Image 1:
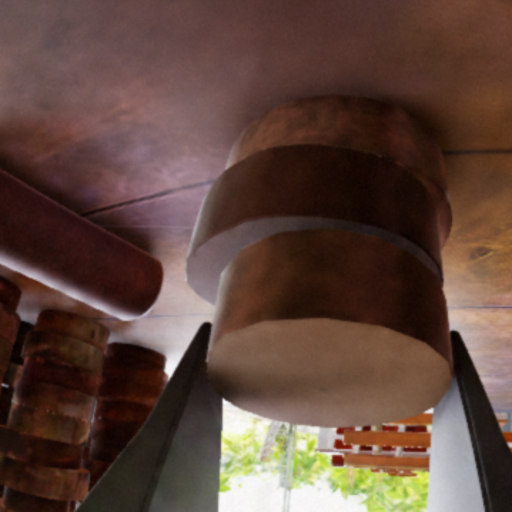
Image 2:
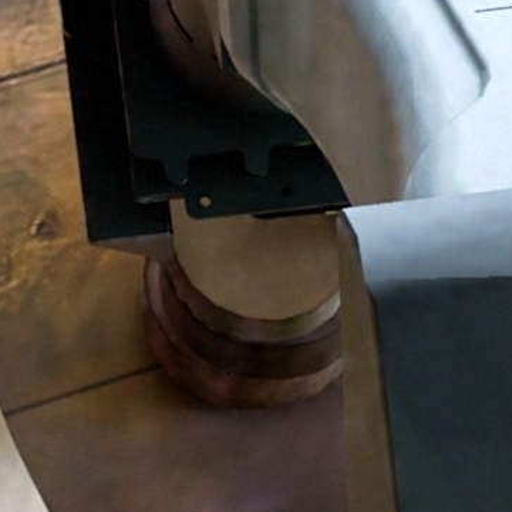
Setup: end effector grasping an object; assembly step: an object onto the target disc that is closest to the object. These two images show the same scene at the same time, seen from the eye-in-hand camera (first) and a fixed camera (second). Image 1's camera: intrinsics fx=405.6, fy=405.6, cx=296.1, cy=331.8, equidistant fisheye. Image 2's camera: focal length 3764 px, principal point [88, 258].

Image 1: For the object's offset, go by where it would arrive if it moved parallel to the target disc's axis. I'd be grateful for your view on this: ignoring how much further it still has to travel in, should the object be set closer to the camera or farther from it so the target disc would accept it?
farther
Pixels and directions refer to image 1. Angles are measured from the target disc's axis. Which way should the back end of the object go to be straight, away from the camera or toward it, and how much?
Away from the camera, 10 degrees.
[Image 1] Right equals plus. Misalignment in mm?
3 mm
